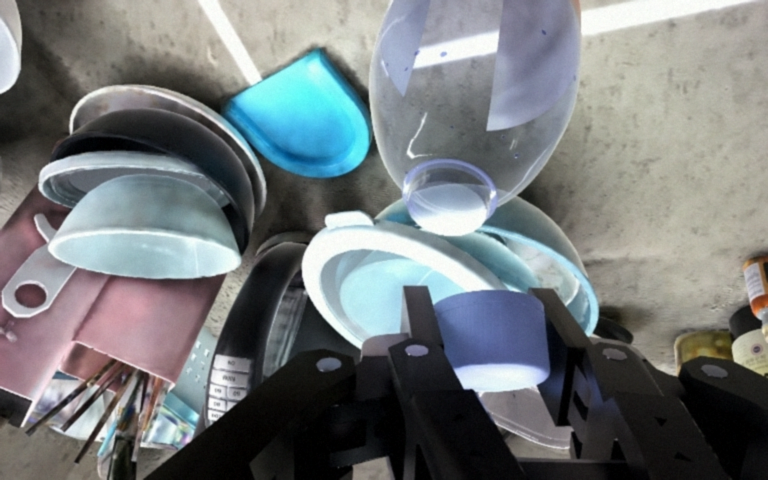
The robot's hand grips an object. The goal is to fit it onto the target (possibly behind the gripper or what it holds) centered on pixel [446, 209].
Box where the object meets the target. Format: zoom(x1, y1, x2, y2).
zoom(290, 100, 630, 440)
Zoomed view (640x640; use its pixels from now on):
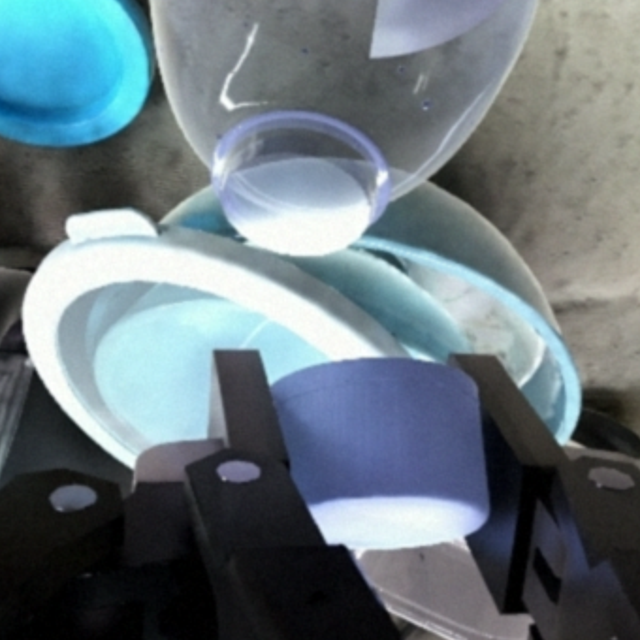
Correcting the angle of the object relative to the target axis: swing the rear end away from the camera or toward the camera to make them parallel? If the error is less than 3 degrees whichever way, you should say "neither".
toward
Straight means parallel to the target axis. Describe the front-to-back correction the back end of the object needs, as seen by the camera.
Leaning toward the camera
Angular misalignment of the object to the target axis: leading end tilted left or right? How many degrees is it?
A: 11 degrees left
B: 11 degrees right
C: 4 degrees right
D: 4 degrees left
A
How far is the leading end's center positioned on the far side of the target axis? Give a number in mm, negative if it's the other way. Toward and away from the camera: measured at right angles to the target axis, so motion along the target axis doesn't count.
-2.6
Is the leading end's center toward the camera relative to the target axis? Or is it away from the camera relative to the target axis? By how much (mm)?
toward, 2.6 mm
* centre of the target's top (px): (293, 206)
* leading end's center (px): (368, 396)
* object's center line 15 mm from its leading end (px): (376, 500)
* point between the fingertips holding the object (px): (346, 409)
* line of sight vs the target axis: 48 degrees
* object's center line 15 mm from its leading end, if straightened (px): (357, 490)
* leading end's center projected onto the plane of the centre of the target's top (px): (390, 210)
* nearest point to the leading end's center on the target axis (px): (259, 388)
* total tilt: 16 degrees
